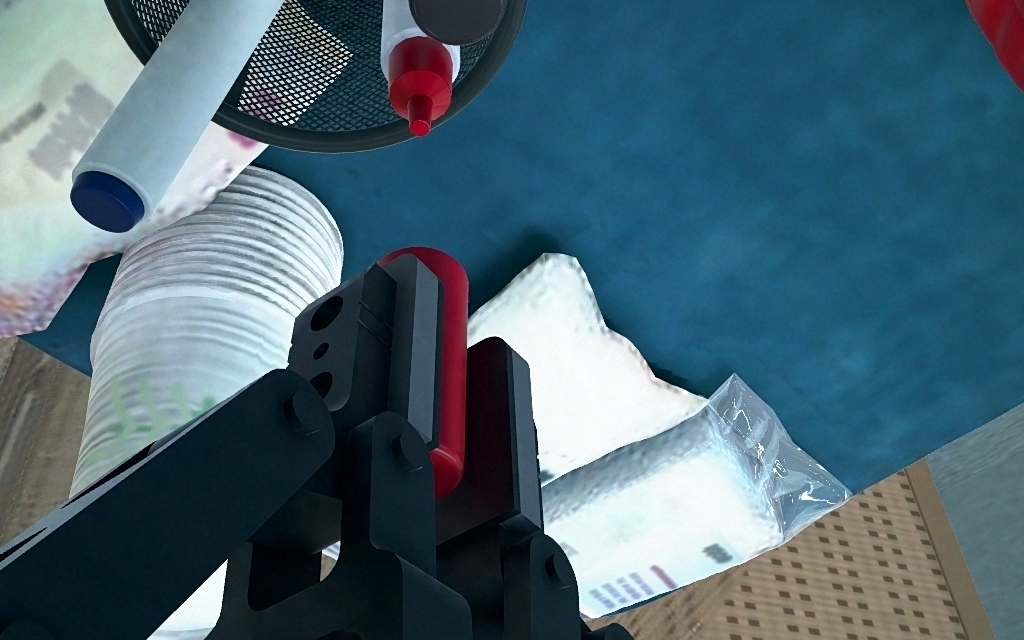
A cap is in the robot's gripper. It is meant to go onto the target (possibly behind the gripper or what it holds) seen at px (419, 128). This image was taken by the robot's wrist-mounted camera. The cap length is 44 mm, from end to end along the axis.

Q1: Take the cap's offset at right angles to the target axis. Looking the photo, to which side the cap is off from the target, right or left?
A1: Right
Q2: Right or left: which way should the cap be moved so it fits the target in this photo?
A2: left
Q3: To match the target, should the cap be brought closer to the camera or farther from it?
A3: Closer
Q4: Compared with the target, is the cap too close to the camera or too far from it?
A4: Too far
